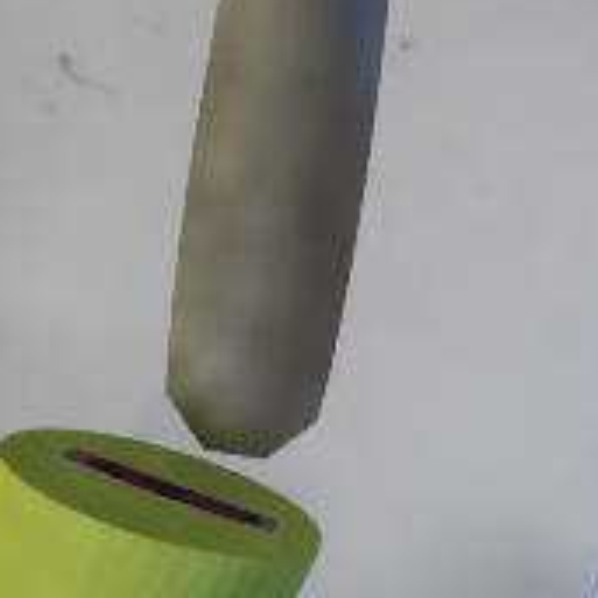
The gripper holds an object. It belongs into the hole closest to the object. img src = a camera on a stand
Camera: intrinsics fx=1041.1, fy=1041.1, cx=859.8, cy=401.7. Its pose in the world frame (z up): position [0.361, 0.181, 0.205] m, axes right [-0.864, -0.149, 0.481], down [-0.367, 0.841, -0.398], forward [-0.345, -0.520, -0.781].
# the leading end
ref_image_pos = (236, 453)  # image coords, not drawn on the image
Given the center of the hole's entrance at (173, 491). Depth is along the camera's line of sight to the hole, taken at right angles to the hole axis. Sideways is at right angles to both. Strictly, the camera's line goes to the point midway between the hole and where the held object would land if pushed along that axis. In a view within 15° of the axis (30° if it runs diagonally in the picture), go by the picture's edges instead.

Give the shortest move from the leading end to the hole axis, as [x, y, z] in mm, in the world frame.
[4.0, 0.2, 0.7]

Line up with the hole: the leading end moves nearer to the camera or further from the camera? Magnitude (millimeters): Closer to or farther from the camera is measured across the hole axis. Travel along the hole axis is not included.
0 mm

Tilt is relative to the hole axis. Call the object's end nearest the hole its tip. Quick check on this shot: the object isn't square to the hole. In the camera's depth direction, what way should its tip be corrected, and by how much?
Toward the camera, 7.3°

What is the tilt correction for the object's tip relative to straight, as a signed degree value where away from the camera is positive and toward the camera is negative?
-7.3°

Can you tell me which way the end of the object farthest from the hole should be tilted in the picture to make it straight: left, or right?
Right

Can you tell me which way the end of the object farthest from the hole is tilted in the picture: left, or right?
Left

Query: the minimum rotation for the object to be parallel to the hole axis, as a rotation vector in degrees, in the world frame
[9, -8, -11]

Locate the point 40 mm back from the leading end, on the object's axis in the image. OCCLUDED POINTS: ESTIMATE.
(289, 116)

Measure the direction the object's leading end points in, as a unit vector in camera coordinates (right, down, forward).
[-0.28, 0.93, 0.22]

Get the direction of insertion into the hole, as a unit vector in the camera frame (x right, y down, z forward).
[-0.44, 0.90, 0.00]

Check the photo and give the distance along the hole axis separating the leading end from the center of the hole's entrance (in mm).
7 mm

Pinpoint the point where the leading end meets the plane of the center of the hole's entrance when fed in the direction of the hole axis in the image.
(211, 503)

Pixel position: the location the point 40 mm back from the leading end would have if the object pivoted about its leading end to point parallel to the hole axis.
(386, 149)
